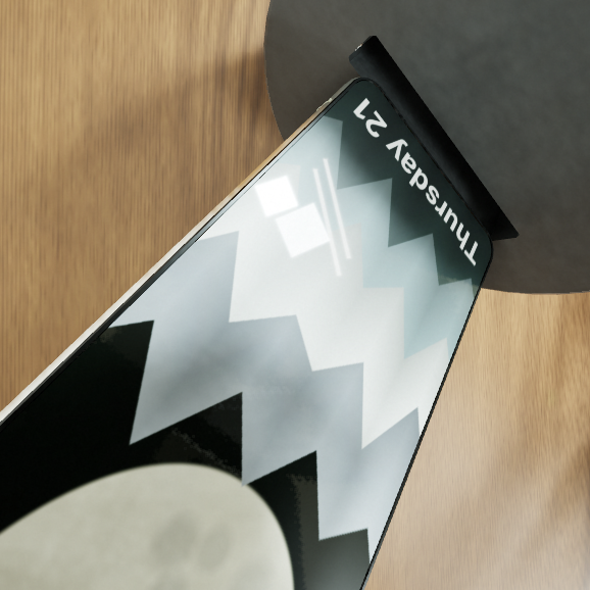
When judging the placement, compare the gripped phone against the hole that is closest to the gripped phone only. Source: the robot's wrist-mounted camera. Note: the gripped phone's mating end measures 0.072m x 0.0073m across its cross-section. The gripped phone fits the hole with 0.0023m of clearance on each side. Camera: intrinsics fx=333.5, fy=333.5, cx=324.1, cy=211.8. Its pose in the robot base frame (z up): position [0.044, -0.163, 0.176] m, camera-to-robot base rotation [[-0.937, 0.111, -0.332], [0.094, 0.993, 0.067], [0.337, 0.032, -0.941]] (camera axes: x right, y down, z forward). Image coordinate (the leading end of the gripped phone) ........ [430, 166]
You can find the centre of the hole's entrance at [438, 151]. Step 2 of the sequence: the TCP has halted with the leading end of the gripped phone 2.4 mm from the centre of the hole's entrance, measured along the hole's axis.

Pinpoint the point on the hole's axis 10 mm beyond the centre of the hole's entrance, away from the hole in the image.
[425, 171]

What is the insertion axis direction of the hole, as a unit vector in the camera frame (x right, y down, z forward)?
[0.54, -0.67, 0.51]

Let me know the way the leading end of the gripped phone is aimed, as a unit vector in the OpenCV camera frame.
[0.54, -0.68, 0.50]

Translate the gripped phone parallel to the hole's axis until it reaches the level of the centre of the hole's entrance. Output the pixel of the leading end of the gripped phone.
[433, 162]

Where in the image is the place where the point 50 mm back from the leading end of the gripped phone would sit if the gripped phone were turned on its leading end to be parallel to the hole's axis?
[350, 294]

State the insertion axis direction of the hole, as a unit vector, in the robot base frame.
[-0.75, -0.58, -0.32]

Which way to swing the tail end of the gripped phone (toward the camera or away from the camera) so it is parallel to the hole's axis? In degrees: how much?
Toward, 1 deg

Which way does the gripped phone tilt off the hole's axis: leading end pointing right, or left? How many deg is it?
0 deg

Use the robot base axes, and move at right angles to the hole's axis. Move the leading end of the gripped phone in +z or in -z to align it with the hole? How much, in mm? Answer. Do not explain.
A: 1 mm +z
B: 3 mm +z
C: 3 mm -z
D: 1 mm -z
B

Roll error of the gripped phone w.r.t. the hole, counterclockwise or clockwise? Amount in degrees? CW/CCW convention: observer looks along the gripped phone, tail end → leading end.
Clockwise, 1 deg

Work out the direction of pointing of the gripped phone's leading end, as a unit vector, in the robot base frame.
[-0.75, -0.59, -0.31]

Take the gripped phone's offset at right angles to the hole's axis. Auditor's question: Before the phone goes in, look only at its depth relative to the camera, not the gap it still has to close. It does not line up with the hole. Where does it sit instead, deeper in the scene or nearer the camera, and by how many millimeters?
Deeper in the scene, 4 mm

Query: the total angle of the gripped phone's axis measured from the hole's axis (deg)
1 deg
